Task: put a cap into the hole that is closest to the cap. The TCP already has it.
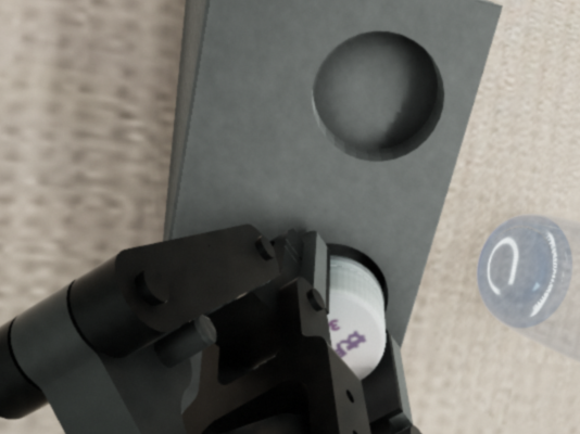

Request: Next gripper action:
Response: It's lined up and straight, so push it straight in.
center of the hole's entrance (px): (328, 298)
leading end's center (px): (328, 304)
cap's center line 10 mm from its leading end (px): (328, 323)
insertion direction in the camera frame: [-0.05, -0.34, 0.94]
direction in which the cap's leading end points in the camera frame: [-0.04, -0.35, 0.94]
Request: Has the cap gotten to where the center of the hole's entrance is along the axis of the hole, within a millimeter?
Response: no
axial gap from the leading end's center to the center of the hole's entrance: 3.1 mm
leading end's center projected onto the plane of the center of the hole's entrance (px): (328, 299)
